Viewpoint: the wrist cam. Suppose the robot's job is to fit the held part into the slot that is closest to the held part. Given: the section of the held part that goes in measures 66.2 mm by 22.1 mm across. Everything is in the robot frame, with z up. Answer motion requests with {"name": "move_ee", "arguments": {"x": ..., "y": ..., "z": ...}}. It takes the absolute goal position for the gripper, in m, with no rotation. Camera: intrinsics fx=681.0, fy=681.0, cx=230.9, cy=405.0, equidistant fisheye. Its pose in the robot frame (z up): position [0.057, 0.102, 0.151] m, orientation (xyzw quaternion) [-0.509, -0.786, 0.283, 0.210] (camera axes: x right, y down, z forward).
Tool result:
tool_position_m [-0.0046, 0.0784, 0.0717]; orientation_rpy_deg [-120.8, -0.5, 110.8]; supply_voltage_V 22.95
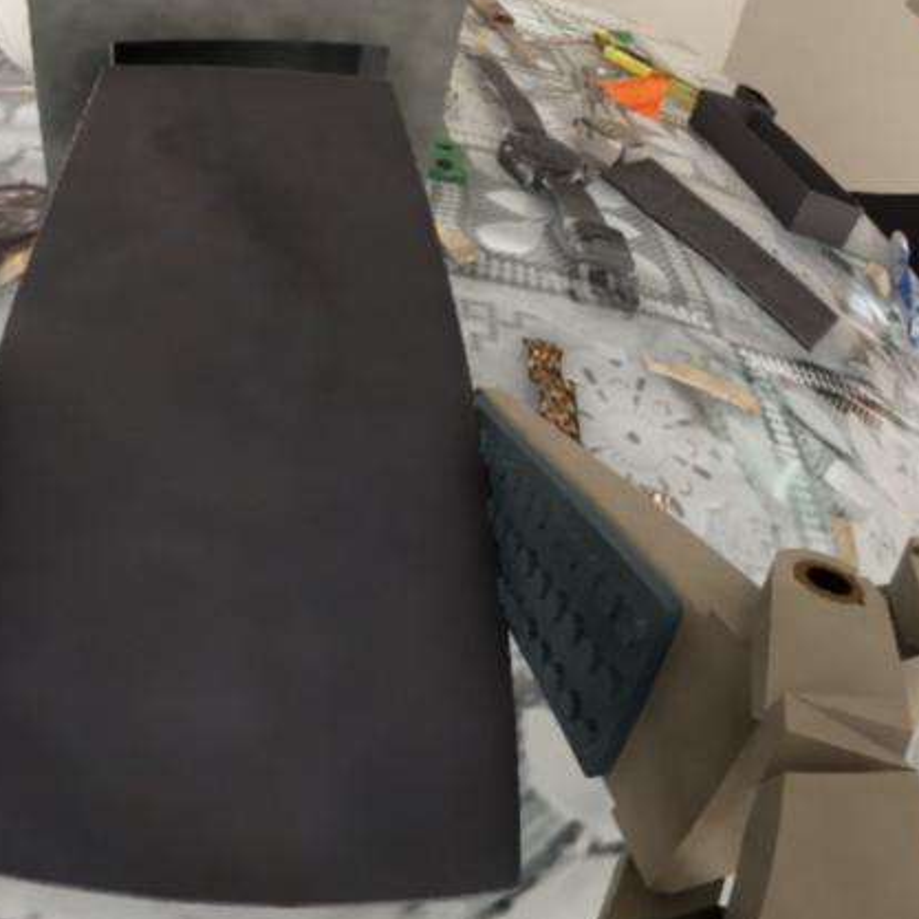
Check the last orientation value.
[-120.8, -0.5, 110.8]

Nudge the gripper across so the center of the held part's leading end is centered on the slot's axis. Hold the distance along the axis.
{"name": "move_ee", "arguments": {"x": -0.0059, "y": 0.0806, "z": 0.0746}}
